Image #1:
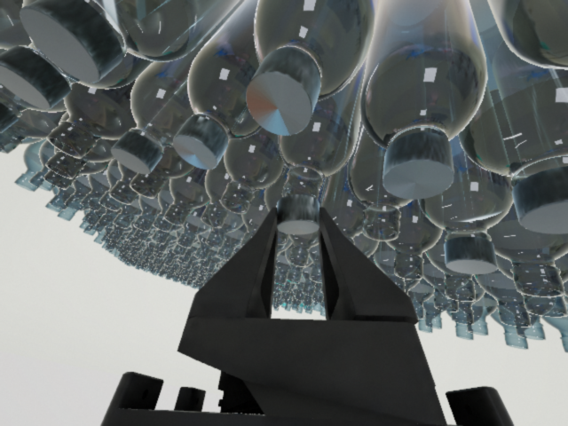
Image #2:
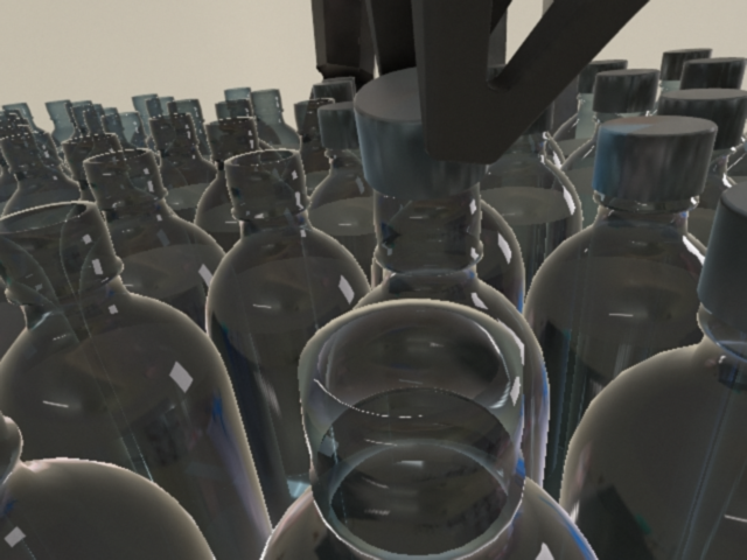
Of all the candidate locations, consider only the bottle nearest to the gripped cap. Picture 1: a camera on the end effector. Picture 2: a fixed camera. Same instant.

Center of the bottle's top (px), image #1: (298, 198)
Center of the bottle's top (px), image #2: (425, 184)
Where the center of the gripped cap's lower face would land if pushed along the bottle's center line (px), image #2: (426, 185)
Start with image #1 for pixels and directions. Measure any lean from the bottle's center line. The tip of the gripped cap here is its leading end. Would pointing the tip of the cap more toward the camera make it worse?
Yes
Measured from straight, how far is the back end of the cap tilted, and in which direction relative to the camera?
4°, away from the camera
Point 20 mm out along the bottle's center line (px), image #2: (421, 92)
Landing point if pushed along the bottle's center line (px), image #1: (299, 198)
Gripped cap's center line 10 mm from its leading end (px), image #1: (298, 218)
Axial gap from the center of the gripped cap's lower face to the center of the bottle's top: 4.6 mm
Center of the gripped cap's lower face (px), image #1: (297, 204)
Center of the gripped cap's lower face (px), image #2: (425, 165)
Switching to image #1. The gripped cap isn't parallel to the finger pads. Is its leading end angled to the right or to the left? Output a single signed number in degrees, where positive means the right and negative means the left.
0
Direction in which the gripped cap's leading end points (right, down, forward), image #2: [0.13, 0.73, 0.67]
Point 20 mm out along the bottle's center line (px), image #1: (291, 224)
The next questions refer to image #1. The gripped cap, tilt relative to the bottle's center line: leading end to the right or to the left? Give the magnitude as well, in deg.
15° left
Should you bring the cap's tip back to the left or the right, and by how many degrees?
The right, 15°
